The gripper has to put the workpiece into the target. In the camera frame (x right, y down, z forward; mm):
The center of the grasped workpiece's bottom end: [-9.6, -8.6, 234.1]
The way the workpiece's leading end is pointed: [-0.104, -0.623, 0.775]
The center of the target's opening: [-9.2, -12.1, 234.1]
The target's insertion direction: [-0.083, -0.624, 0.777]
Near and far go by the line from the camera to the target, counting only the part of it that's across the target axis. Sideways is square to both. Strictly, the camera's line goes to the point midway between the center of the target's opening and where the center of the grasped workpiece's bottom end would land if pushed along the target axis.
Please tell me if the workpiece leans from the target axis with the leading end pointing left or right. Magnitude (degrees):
left, 1 degree

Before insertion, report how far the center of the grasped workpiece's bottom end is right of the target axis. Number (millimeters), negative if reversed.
-0.6

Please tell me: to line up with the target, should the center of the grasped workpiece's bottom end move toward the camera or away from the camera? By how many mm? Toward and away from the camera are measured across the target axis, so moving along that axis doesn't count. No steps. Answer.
toward, 2.6 mm
